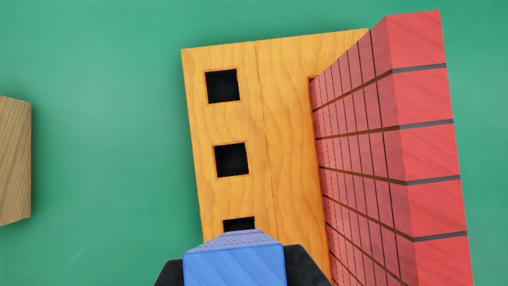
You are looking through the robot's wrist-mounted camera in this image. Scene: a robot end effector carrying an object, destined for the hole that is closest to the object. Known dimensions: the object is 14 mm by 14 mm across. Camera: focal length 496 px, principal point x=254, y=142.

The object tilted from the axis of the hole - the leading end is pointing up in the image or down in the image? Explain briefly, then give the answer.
Leading end at x=243, y=247
50 mm back along its center line: x=242, y=255
If it were straight, that would be at x=246, y=278
The difference has a component of 22.5 px up in the image
At about 3.19 px/mm, that's 22.5 / 3.19 = 7.1 mm
Its back end leans asin(7.1 / 50) = 8° that way, so its leading end points down in the image
Answer: Down
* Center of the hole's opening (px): x=240, y=234
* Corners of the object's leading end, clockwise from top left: x=225, y=232, x=259, y=228, x=262, y=262, x=228, y=266
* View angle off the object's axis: 3 degrees
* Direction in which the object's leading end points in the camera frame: [-0.01, 0.16, 0.99]
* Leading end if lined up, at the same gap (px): x=241, y=247
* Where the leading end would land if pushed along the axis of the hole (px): x=242, y=234
